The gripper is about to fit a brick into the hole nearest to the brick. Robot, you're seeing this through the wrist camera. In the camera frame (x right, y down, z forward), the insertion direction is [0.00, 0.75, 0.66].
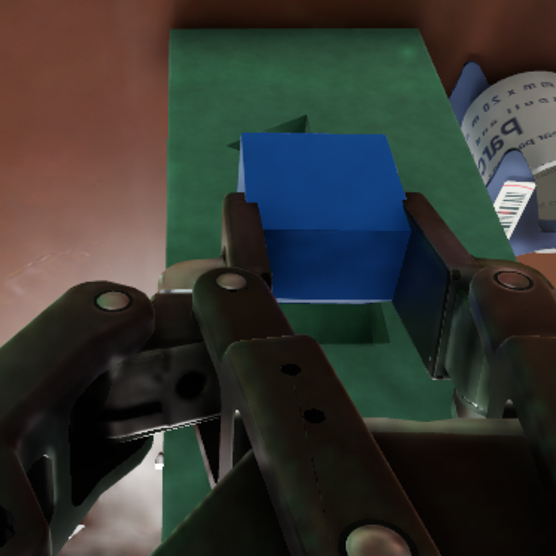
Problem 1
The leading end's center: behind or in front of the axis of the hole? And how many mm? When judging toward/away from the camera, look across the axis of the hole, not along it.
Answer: in front, 15.7 mm

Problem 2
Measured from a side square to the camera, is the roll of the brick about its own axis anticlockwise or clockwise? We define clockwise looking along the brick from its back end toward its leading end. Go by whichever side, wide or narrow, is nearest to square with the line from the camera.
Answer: anticlockwise

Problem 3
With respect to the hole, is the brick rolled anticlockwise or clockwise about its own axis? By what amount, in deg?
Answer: clockwise, 1°

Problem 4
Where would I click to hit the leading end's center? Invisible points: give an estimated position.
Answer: [310, 261]

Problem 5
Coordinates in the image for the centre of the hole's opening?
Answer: [305, 286]

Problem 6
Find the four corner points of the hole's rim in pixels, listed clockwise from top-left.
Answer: [231, 235], [364, 234], [390, 343], [238, 344]

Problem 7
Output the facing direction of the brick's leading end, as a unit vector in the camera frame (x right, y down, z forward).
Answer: [-0.01, 0.78, 0.62]

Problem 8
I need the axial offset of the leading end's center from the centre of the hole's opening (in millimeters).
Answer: 26.3 mm

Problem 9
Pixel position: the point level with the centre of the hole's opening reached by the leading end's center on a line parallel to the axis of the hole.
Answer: [299, 333]

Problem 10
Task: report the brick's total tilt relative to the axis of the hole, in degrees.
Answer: 3°
